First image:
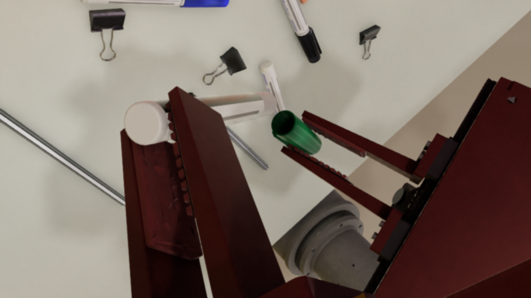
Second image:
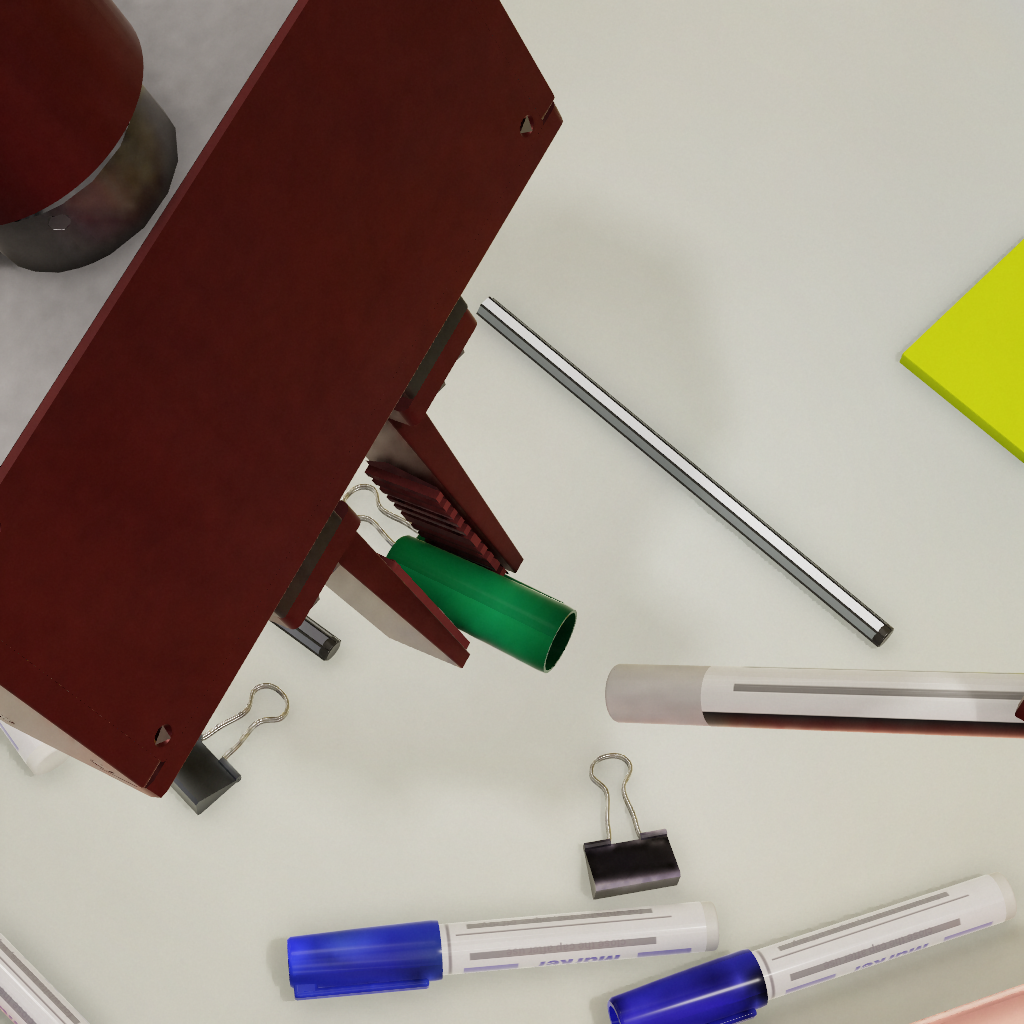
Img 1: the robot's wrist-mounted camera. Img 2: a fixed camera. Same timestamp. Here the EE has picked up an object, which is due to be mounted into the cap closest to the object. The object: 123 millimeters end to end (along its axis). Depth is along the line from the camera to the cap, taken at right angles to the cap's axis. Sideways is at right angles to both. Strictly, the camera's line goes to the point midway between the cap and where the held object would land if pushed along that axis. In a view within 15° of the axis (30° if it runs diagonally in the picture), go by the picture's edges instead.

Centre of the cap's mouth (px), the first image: (283, 122)
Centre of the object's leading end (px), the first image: (266, 103)
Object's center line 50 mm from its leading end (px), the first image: (232, 109)
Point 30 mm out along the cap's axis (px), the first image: (258, 103)
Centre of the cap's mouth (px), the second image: (560, 641)
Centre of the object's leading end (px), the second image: (616, 692)
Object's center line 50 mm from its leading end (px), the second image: (823, 699)
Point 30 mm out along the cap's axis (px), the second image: (678, 699)
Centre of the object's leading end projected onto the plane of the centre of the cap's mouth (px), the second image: (555, 663)
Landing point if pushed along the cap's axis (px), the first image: (278, 113)
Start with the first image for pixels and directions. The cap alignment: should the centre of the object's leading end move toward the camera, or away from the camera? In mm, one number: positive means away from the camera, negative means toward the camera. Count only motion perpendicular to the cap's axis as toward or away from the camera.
-7
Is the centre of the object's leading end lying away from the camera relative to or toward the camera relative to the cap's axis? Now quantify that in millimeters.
Away, 7 mm
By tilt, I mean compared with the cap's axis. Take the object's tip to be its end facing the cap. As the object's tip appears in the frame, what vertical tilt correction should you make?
Tip tilted down
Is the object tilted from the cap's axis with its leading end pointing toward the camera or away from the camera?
Away
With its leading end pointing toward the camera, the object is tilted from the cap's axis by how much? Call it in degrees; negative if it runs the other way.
-25
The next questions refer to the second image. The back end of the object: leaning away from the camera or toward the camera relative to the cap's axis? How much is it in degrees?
Toward, 18 deg
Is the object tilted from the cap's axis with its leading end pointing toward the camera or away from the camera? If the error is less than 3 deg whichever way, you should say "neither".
Away
